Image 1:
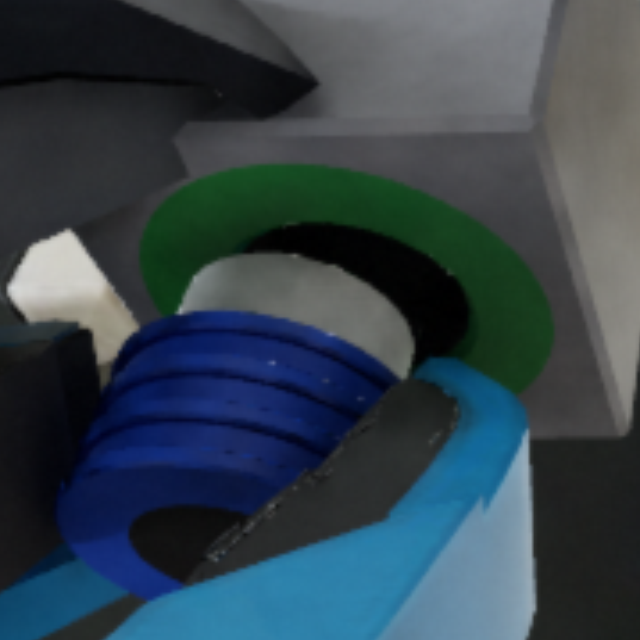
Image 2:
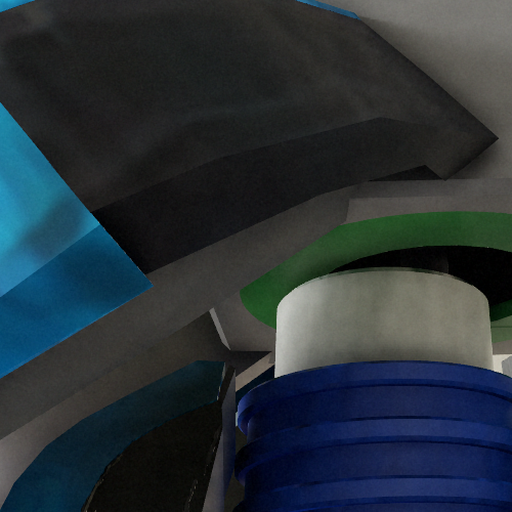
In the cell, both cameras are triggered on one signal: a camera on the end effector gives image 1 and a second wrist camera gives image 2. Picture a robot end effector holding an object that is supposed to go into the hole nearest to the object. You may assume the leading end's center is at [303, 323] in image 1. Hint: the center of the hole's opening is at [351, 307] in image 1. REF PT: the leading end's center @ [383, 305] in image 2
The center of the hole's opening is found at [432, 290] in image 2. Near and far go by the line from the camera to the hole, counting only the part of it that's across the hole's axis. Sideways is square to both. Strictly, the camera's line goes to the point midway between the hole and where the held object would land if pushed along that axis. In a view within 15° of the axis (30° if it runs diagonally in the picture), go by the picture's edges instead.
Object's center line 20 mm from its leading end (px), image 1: [266, 435]
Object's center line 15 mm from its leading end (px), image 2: [385, 404]
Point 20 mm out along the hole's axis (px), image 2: [441, 424]
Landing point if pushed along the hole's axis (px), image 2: [382, 297]
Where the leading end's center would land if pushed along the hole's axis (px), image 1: [305, 316]
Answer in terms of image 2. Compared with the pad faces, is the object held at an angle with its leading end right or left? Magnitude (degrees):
1° left
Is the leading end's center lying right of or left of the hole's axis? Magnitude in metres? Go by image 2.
0.0075 m left
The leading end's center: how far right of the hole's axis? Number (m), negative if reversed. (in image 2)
-0.0075
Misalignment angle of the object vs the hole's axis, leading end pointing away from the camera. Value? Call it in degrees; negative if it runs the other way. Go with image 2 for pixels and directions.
1
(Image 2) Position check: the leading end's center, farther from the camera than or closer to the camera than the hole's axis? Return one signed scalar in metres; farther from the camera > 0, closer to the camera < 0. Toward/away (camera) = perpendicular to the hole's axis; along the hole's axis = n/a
0.0014
